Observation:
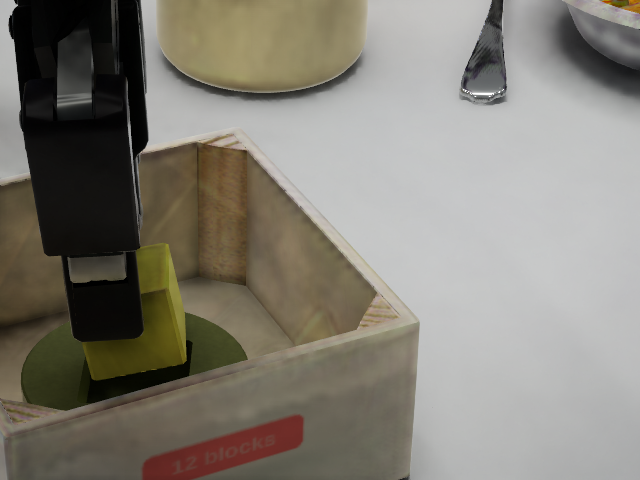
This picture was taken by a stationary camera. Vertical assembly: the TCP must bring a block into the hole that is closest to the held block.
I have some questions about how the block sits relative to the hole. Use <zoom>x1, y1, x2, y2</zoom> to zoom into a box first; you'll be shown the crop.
<zoom>30, 250, 260, 480</zoom>
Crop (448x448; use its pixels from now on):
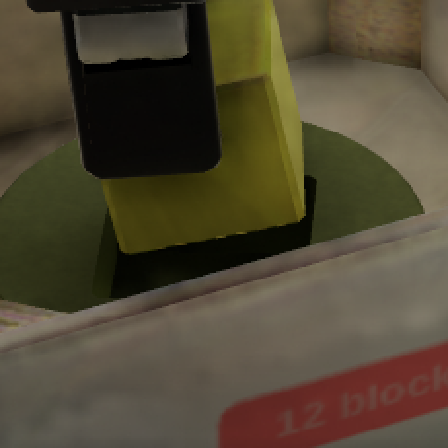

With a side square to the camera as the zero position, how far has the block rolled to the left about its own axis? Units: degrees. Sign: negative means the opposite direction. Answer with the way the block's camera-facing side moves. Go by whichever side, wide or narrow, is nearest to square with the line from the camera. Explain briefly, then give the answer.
Across its leading end, its midline runs from (123, 207) to (304, 173)
Square to the camera, that would run from (124, 214) to (303, 166)
So it's rolled about 8° to the left
=> +8

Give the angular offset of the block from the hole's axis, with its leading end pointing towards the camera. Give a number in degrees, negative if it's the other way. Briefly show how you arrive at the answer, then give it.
Leading end at (214, 190)
10 mm back along its center line: (200, 139)
If it were straight, that would be at (212, 140)
The difference has a component of 2.3 px further from the camera
At about 3.6 px/mm, that's 2.3 / 3.6 = 0.6 mm
Its tail end leans asin(0.6 / 10) = 3° that way, so its leading end points nearer to the camera
=> +3

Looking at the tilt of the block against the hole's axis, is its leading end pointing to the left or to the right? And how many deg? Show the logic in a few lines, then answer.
Leading end at (214, 190)
10 mm back along its center line: (200, 139)
If it were straight, that would be at (212, 140)
The difference has a component of 11.7 px to the left
At about 6.22 px/mm, that's 11.7 / 6.22 = 1.9 mm
Its tail end leans asin(1.9 / 10) = 11° that way, so its leading end points to the right
=> Right, 11°

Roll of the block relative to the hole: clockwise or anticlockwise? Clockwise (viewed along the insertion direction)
Anticlockwise
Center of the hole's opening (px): (206, 235)
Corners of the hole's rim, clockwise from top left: (114, 170), (317, 176), (303, 303), (90, 297)
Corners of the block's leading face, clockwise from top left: (125, 157), (302, 124), (306, 224), (121, 259)
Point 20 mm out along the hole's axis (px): (203, 136)
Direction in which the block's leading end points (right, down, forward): [0.17, 0.85, 0.50]
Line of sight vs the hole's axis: 53°
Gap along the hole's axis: 9.6 mm
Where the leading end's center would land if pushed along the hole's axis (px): (215, 237)
